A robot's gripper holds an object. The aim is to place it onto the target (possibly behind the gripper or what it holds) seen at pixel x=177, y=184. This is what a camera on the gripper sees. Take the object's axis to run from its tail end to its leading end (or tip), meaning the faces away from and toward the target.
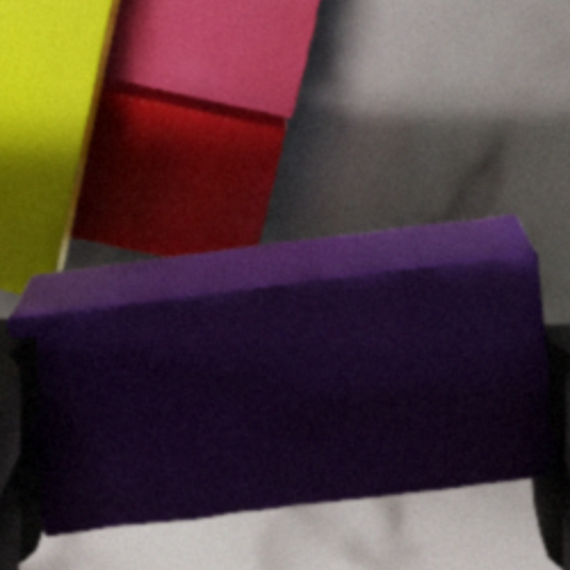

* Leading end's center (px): (287, 346)
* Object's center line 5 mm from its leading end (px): (286, 383)
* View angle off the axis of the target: 26°
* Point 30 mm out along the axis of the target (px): (137, 332)
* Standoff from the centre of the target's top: 33 mm
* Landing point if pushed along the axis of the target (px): (290, 182)
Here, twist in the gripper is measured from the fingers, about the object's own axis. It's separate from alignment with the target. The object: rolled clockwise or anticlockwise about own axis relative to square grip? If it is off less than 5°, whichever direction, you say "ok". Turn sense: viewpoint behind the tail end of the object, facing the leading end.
Anticlockwise
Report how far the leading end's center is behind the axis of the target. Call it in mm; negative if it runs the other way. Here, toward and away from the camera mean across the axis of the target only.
-2
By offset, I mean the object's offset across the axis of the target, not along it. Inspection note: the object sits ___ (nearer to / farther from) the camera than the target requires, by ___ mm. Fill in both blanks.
Nearer to, 2 mm
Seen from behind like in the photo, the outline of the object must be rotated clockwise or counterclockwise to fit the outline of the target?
clockwise
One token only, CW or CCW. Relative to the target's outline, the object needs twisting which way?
CW
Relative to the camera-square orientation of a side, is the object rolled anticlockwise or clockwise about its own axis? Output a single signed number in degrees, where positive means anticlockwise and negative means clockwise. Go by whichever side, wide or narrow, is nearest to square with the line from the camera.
9
